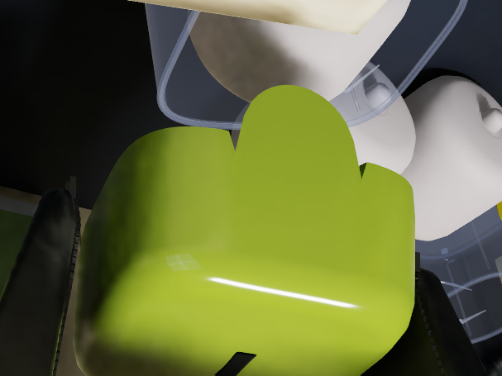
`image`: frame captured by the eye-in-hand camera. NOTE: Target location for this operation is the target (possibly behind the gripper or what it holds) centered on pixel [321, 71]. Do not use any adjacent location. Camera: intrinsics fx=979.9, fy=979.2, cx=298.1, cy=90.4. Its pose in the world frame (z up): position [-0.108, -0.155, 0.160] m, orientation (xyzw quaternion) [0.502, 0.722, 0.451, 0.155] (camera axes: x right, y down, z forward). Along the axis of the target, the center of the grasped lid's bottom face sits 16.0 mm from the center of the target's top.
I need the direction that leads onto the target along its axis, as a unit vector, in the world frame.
[0.00, 0.00, -1.00]
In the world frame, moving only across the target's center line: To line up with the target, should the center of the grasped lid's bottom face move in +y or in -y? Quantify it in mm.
+y, 15.2 mm
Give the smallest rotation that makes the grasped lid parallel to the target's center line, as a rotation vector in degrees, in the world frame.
[-13, -4, 0]
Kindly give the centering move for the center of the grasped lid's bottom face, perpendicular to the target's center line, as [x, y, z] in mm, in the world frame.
[-6.2, 15.2, 0.0]
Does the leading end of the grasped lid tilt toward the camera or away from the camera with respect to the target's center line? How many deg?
away, 4.1°
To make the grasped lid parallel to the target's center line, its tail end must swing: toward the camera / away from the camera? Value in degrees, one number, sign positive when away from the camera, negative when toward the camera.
+4.1
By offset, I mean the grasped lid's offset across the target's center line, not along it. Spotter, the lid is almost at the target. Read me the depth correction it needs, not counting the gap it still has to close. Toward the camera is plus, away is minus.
-3.5 mm
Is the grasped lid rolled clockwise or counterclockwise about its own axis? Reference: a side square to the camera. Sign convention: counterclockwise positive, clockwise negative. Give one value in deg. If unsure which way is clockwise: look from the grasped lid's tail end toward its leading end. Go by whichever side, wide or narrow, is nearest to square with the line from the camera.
-18.5
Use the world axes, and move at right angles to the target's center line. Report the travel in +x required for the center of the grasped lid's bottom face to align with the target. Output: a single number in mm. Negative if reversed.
-6.2
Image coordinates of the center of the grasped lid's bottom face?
(243, 169)
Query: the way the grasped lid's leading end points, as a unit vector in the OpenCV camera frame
[0.00, -0.81, 0.59]
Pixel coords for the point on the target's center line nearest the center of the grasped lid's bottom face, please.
(346, 153)
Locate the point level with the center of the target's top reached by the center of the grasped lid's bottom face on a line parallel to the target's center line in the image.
(223, 84)
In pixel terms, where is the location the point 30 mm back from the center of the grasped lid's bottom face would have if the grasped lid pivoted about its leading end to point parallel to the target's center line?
(286, 357)
